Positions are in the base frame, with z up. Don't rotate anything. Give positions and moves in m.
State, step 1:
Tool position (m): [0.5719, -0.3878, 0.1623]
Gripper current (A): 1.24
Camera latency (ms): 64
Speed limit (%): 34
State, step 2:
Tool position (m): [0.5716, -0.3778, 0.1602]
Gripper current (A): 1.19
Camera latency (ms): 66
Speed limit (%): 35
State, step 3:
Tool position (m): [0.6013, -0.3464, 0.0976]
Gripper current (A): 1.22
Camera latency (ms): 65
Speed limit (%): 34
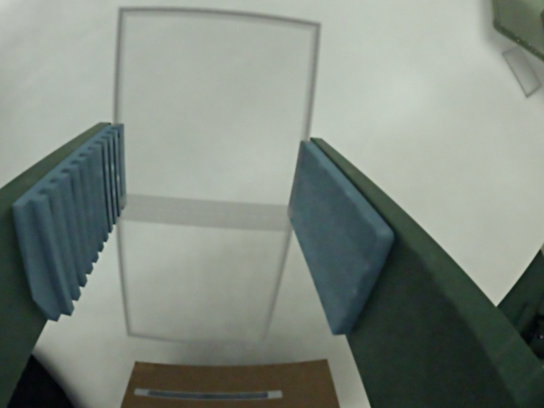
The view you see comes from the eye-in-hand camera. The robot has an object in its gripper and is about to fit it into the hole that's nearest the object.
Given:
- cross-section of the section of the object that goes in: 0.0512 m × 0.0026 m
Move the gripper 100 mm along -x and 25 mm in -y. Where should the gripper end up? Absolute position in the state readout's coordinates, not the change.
[0.5013, -0.3714, 0.0976]
